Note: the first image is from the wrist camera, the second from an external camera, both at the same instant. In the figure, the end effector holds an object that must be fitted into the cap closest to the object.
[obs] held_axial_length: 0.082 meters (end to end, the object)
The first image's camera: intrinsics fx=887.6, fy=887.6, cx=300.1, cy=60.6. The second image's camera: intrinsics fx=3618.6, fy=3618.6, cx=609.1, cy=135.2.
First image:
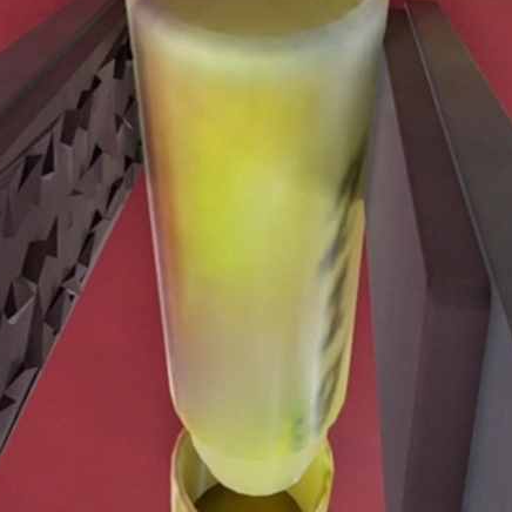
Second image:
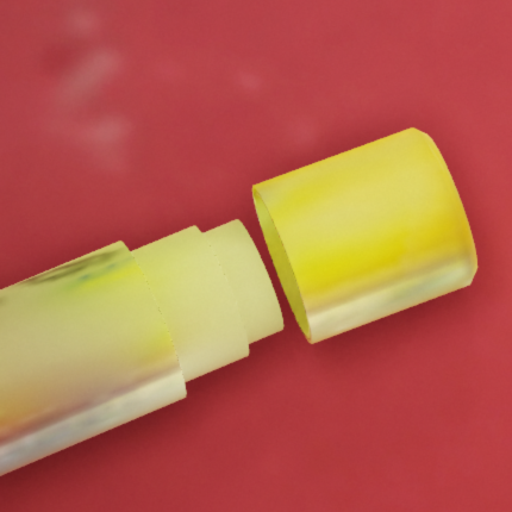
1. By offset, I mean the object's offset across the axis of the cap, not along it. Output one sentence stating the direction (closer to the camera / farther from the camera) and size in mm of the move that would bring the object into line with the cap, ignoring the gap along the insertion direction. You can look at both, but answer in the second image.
Move it 2.3 mm closer to the camera.
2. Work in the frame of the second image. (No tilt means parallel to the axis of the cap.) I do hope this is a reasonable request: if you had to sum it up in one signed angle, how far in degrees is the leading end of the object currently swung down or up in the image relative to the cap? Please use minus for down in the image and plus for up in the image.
+2°
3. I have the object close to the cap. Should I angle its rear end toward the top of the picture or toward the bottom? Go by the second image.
Top
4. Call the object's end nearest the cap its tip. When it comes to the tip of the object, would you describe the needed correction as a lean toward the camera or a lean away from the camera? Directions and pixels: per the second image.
Toward
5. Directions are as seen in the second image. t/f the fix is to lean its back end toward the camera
false
